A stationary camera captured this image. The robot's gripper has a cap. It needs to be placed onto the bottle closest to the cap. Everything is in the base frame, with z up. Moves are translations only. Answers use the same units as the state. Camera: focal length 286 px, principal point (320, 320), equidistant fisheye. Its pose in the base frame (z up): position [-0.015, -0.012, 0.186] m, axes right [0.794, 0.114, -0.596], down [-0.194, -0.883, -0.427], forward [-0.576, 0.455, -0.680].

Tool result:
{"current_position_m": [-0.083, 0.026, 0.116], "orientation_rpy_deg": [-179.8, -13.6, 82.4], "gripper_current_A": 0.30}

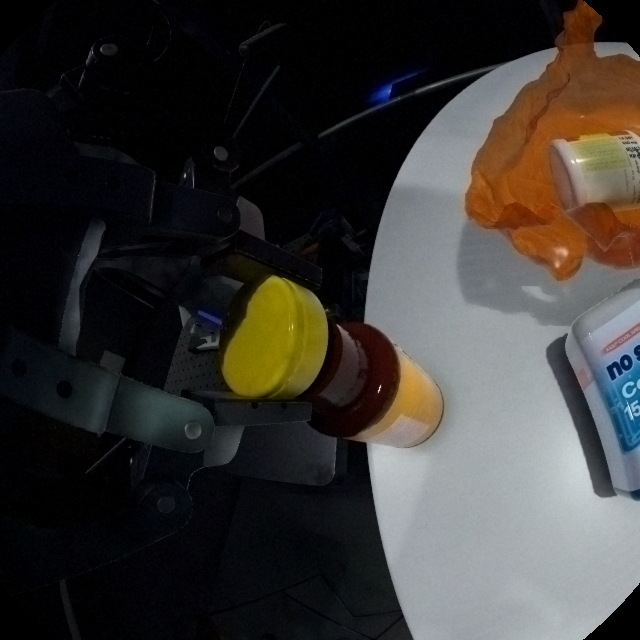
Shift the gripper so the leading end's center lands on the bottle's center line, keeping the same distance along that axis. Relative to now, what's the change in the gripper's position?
[0.003, -0.003, 0.000]
